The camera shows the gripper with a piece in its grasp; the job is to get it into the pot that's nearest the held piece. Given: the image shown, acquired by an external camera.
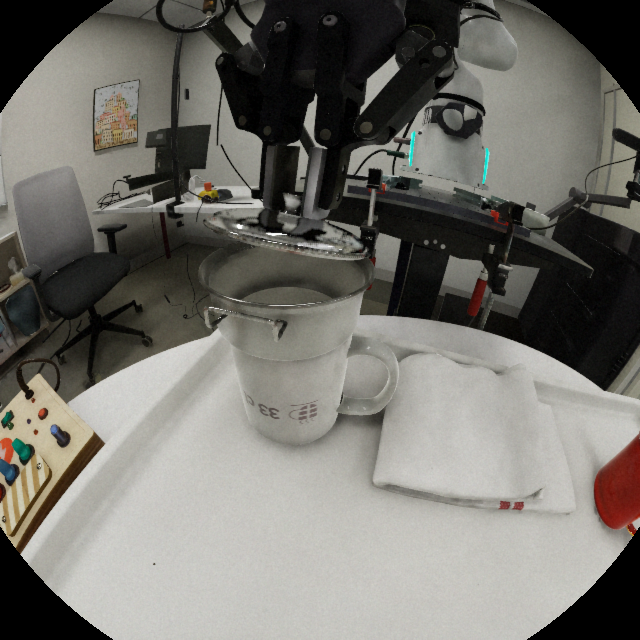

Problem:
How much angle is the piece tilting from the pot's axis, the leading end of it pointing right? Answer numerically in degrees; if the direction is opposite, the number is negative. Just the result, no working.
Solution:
-11

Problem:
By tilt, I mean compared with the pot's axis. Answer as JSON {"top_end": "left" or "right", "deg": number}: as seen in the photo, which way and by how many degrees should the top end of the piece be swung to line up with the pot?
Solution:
{"top_end": "left", "deg": 11}

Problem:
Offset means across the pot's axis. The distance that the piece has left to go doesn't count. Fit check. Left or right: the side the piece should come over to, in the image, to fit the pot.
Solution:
Right

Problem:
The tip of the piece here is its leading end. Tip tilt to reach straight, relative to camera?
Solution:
8° away from the camera.

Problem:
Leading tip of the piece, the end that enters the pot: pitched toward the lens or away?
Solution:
Toward the lens

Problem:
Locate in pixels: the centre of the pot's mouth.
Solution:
[286, 259]

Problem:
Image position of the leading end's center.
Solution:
[285, 235]

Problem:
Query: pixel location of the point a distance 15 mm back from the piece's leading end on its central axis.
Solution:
[291, 209]

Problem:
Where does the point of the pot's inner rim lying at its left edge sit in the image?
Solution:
[204, 262]

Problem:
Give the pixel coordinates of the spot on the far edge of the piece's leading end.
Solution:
[284, 226]

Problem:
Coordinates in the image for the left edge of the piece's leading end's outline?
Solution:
[206, 222]

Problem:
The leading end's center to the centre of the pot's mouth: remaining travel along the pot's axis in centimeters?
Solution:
1.4 cm

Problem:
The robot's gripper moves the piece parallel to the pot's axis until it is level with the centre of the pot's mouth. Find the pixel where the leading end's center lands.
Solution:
[285, 259]

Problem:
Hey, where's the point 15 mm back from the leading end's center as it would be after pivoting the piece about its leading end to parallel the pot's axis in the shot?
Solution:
[285, 209]

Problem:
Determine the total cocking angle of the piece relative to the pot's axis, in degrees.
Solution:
14
